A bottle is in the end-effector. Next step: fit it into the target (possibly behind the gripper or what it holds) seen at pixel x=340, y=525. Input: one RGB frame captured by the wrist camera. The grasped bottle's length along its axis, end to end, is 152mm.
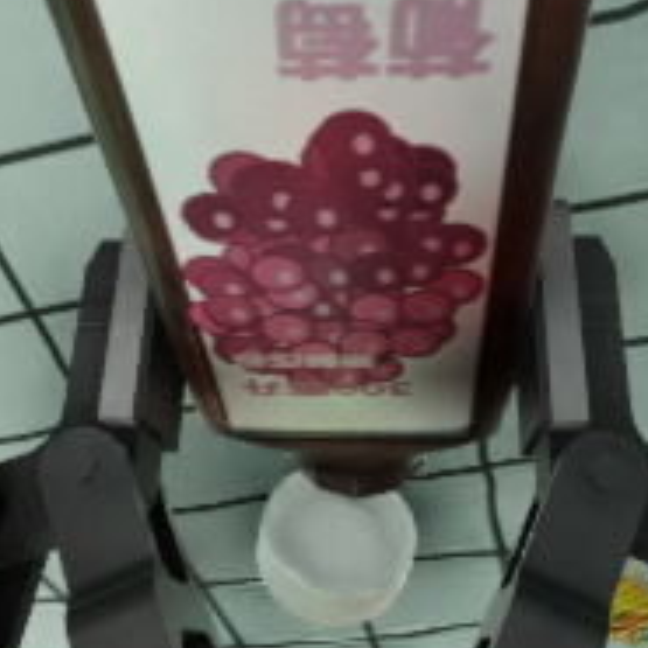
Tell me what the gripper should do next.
Tilt the bottle's back end 9° right and 16° away from the camera, pivoting on its leading end. Move the bottle 1.6 mm right and 2.9 mm toward the camera. Then slide it straight in.
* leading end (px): (359, 432)
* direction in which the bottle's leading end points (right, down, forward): [0.06, 0.60, 0.80]
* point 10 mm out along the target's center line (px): (347, 499)
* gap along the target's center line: 29.9 mm
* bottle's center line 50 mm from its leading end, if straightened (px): (409, 251)
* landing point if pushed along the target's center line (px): (336, 513)
